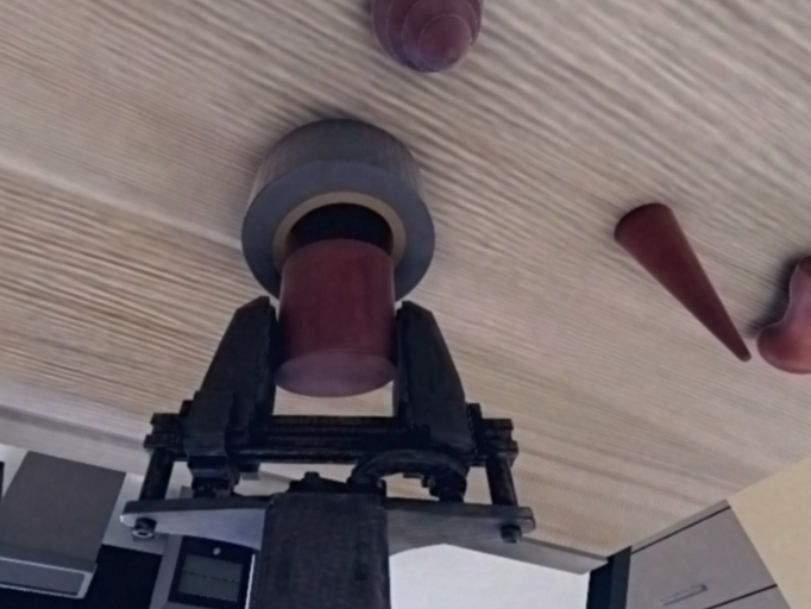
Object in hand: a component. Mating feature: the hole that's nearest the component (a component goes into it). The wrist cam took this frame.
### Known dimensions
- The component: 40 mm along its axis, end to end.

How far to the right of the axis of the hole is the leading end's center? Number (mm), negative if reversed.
-0.2
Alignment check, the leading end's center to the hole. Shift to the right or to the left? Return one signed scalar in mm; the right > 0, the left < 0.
0.2
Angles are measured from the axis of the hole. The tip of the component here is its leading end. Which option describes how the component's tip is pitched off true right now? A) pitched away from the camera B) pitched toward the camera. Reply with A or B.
B
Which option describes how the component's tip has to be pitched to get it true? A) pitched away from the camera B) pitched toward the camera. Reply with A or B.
A
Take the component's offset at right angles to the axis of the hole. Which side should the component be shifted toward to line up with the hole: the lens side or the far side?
the lens side
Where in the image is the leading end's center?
[337, 271]
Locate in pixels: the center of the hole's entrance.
[338, 249]
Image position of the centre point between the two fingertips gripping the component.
[335, 321]
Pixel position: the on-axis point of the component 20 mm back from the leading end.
[335, 320]
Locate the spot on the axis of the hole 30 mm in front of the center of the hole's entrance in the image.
[336, 305]
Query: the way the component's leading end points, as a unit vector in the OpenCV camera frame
[0.02, -0.85, 0.53]
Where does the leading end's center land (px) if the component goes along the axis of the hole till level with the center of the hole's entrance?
[337, 257]
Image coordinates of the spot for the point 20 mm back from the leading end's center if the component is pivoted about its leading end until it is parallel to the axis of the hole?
[336, 309]
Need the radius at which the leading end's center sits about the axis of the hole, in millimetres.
3.6 mm
